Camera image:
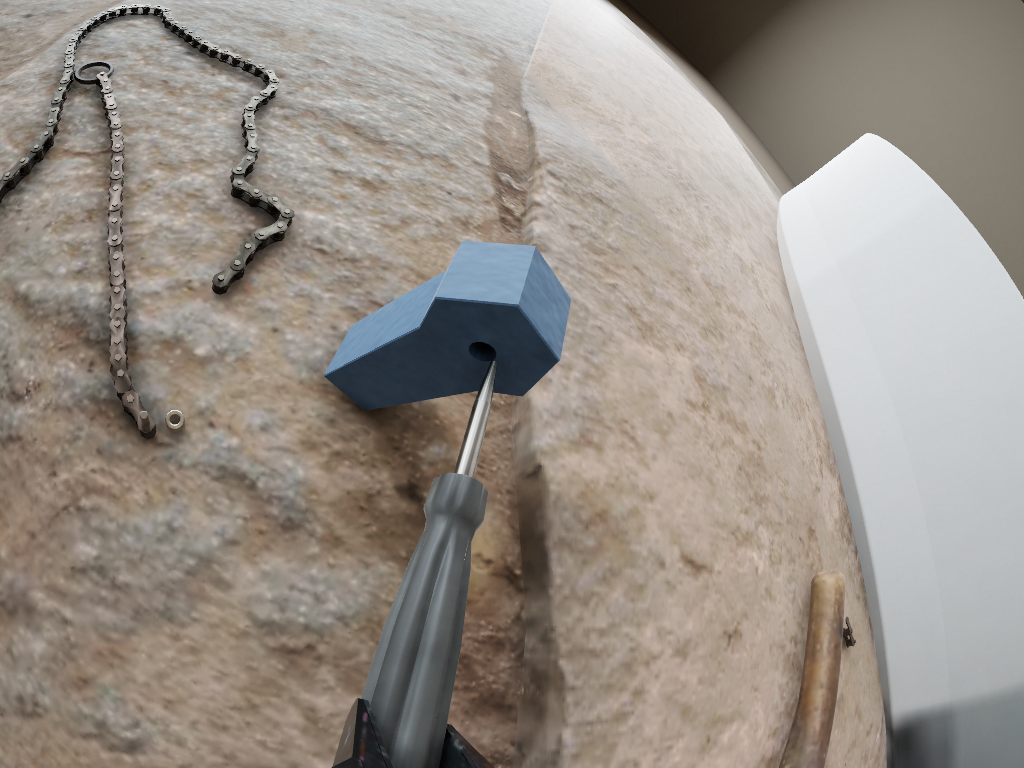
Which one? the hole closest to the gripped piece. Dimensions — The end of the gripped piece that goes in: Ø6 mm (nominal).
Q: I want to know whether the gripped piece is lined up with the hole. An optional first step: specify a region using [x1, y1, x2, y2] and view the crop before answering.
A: [430, 330, 550, 450]
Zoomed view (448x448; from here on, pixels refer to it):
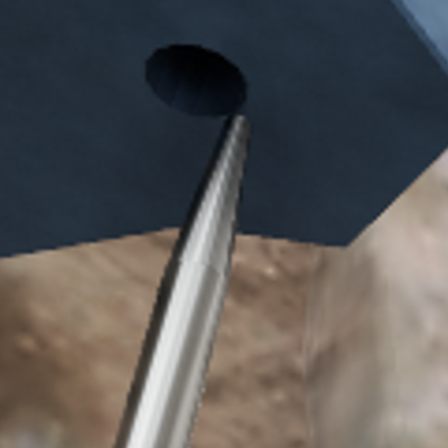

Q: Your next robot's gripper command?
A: Tilt the gripped piece's rear end 6 degrees farther from the camera, pivoting on its leading end. Shift the gripped piece 5.1 mm left and 2.2 mm closer to the camera. Then guide it straight in.

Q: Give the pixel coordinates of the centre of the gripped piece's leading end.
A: x=238, y=122

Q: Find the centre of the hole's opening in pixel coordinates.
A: x=195, y=81

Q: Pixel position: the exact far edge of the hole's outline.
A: x=186, y=113

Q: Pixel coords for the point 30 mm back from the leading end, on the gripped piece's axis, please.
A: x=174, y=363

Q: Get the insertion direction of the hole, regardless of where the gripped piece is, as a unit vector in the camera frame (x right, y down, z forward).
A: [0.20, -0.78, 0.60]

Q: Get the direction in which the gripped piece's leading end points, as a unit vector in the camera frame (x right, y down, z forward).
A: [0.16, -0.71, 0.68]

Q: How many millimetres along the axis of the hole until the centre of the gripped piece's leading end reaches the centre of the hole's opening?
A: 1.4 mm

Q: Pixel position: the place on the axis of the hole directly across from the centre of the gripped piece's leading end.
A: x=192, y=92

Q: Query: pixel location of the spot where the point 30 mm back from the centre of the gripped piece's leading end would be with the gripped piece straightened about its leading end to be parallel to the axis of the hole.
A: x=160, y=382

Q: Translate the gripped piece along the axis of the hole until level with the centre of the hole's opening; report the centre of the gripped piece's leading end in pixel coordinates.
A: x=242, y=111
